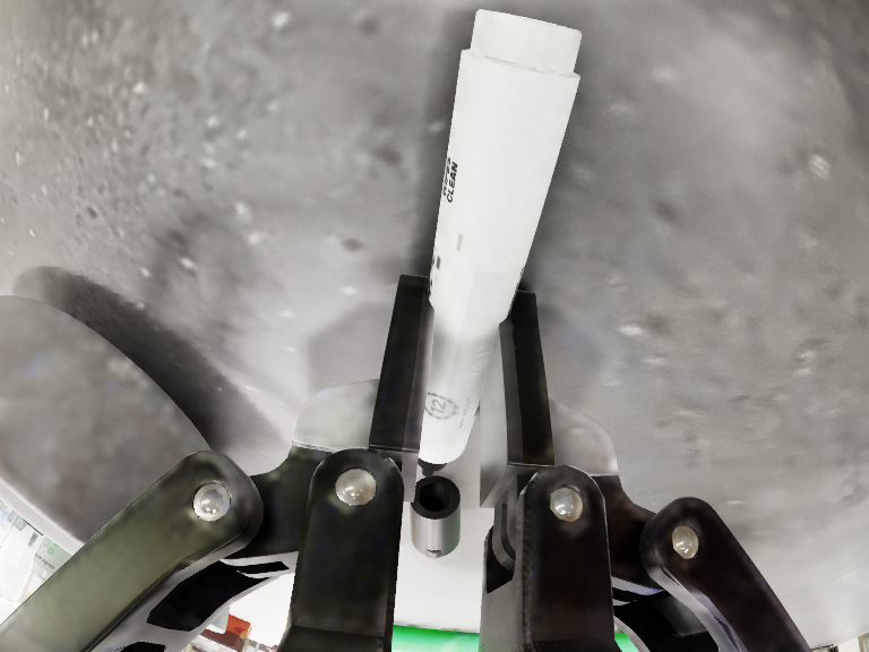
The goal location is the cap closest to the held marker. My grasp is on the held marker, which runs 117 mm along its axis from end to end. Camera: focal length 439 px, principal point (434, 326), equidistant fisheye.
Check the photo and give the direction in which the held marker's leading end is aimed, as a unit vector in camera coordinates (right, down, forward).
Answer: [-0.13, 0.73, 0.67]
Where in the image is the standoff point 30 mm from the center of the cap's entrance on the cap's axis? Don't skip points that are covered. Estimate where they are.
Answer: (433, 443)
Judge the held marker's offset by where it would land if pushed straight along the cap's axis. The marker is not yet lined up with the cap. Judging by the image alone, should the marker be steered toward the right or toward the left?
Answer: Toward the right
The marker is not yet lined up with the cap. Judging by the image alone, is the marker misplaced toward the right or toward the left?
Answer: Toward the left
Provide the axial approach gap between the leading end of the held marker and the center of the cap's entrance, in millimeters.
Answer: 10 mm
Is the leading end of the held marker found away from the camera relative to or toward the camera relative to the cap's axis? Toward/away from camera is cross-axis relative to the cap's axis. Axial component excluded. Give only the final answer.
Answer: away
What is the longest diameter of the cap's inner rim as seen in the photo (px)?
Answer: 33 px
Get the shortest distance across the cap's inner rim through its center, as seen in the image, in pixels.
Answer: 29 px
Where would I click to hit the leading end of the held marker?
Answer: (427, 474)
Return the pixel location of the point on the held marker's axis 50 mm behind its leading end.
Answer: (454, 363)
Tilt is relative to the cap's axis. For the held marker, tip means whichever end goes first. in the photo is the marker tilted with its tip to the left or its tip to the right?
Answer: left
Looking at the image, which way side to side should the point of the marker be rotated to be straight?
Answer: Right
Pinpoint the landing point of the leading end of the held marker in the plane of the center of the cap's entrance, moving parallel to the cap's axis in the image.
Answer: (428, 490)
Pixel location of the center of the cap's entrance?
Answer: (434, 497)
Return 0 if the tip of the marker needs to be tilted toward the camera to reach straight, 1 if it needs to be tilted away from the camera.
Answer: 0
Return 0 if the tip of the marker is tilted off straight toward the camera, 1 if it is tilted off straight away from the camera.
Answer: 1
